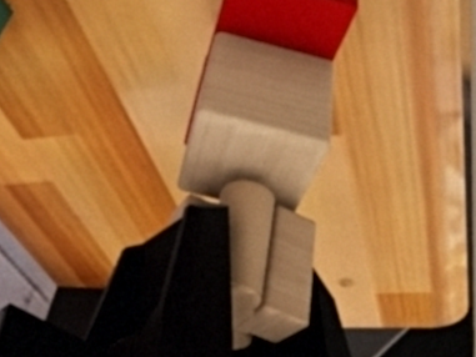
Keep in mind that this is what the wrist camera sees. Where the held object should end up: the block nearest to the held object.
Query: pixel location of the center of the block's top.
(248, 171)

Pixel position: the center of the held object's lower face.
(243, 216)

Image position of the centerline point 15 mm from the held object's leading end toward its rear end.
(233, 272)

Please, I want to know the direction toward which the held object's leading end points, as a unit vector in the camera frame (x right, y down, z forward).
[0.17, -0.75, 0.63]

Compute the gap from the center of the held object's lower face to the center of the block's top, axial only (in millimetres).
3 mm

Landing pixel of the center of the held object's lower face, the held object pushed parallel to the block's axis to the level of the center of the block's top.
(244, 205)

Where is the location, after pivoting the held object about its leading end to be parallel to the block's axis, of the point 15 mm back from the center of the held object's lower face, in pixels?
(235, 271)

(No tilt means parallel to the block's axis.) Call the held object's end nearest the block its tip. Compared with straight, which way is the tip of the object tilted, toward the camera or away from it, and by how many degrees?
Toward the camera, 1.6°

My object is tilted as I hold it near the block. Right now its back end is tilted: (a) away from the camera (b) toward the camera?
a

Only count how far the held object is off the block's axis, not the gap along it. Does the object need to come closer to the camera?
Yes.

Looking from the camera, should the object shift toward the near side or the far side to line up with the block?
Near side
